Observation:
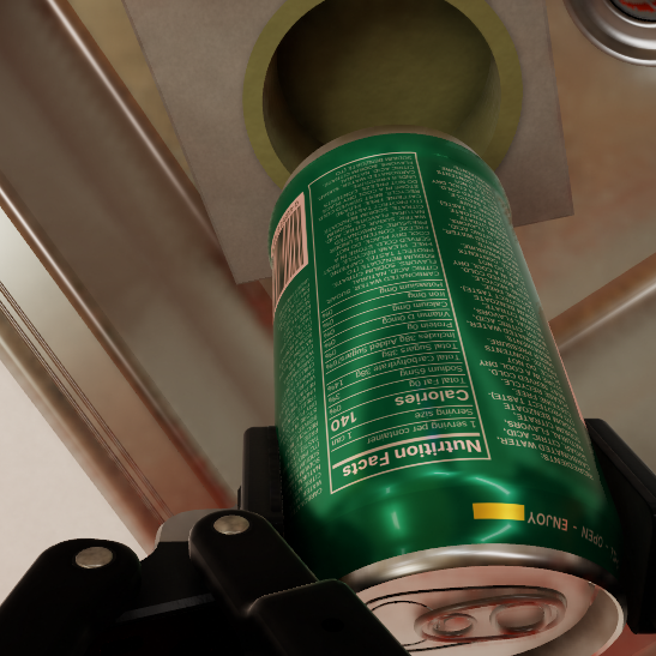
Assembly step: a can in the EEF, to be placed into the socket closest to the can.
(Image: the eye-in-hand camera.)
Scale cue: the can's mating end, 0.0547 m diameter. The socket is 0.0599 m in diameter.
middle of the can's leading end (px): (384, 216)
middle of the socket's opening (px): (379, 107)
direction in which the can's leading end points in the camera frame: [-0.01, -0.74, 0.67]
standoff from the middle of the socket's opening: 33.5 mm
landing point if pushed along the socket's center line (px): (386, 153)
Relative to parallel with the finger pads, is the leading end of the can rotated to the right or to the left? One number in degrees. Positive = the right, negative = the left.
-0.5
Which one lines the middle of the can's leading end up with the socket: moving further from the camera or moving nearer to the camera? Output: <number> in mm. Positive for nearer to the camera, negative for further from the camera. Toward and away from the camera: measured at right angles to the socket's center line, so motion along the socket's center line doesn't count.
12.6
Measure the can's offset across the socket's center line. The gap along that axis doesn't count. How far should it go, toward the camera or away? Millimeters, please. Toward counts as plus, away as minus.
+12.6 mm
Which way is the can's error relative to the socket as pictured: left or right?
Right
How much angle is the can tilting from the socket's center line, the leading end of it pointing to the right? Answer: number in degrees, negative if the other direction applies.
-8.0
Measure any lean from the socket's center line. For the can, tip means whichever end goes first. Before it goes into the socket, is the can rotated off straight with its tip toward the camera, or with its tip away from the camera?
It's rotated with its tip toward the camera.
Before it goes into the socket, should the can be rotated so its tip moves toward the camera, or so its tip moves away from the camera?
It should be rotated so its tip moves away from the camera.
